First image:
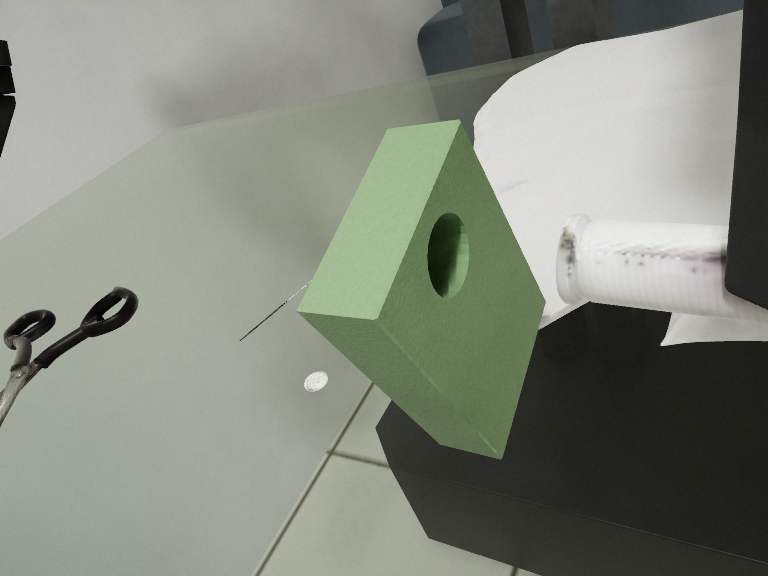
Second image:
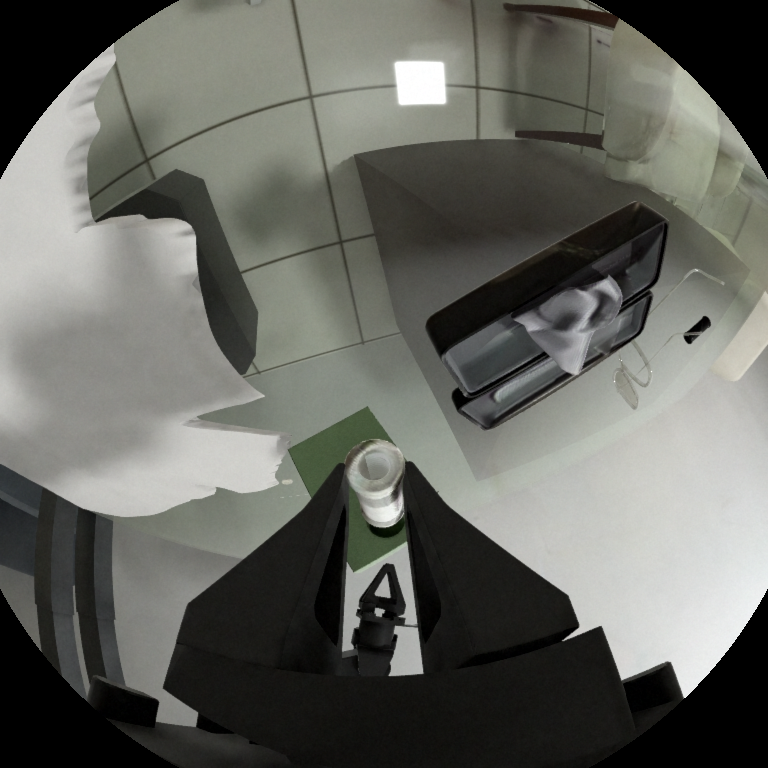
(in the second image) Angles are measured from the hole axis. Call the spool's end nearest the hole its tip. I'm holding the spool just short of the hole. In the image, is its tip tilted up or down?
Down
